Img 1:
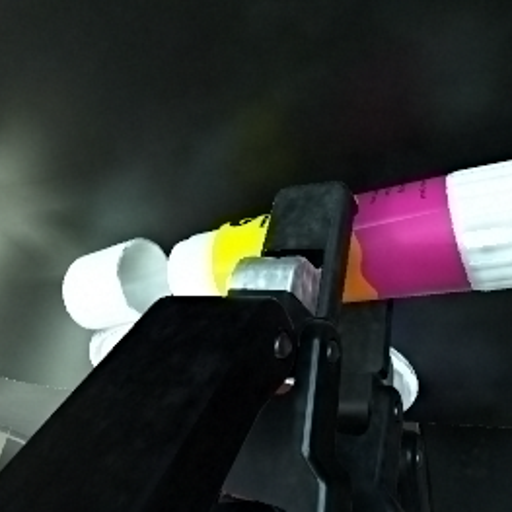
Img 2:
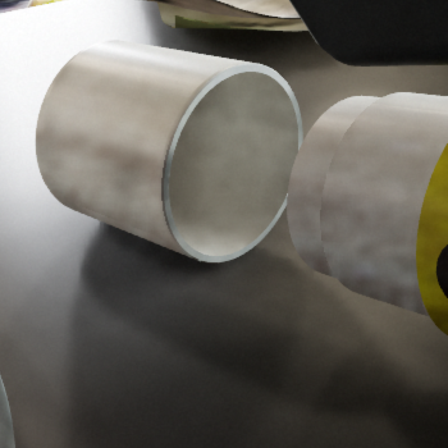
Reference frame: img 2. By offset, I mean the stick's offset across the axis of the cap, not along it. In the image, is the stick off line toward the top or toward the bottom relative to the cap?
Toward the top

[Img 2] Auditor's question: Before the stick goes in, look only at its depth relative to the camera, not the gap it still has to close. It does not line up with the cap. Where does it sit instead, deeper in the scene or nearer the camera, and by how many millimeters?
Nearer the camera, 2.3 mm

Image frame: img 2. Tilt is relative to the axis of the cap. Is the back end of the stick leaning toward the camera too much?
Yes

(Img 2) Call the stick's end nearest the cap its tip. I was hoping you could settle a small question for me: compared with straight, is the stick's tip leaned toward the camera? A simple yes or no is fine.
No

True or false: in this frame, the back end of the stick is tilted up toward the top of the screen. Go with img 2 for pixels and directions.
True
